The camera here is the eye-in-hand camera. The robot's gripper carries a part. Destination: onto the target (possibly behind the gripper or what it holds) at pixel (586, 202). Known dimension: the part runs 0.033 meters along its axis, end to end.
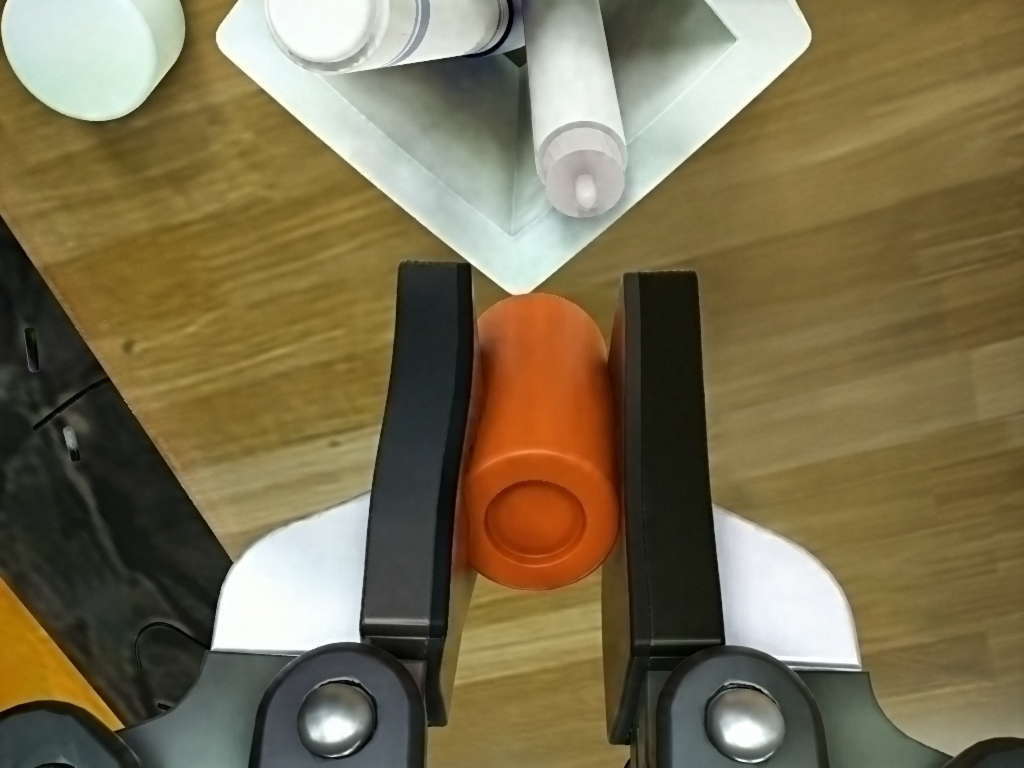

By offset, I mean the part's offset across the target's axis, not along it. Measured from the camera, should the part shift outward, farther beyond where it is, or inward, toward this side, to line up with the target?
Outward
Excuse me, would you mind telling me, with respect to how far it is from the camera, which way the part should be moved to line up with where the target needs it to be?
Farther from the camera
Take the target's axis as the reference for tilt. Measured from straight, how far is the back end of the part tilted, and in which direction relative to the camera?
9°, toward the camera
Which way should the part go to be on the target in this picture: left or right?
right
